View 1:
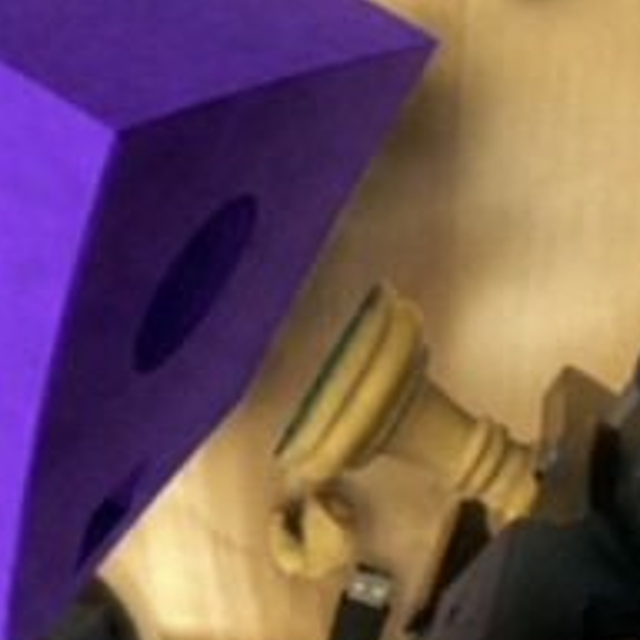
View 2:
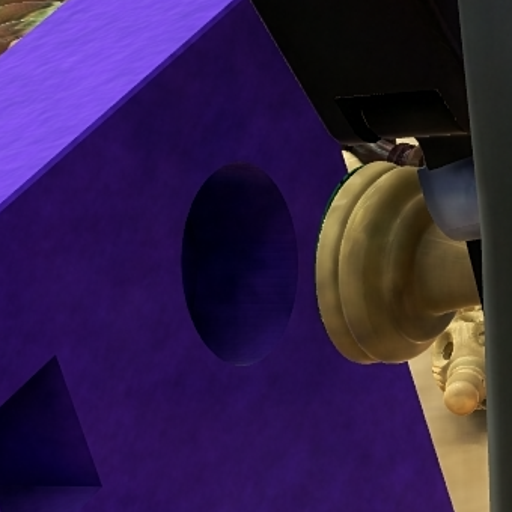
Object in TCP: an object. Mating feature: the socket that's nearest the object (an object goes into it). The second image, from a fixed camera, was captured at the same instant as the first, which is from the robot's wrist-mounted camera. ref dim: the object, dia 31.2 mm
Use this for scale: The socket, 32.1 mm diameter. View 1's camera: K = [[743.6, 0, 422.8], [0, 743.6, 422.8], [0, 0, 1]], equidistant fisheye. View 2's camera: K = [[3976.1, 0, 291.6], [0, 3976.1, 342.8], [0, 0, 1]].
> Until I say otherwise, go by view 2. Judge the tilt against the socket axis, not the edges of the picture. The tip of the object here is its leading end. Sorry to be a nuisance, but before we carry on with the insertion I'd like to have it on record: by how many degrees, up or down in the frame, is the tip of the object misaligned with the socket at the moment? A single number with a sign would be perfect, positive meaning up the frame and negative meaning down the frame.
+5°
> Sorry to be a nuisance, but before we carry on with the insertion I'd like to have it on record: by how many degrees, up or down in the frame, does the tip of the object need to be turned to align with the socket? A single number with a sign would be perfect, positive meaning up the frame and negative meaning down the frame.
-5°
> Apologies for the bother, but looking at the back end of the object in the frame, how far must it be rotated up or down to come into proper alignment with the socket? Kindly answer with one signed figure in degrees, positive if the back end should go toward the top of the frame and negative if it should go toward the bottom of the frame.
+5°
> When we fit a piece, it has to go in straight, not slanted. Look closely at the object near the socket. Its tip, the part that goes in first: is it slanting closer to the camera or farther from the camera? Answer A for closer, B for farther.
A
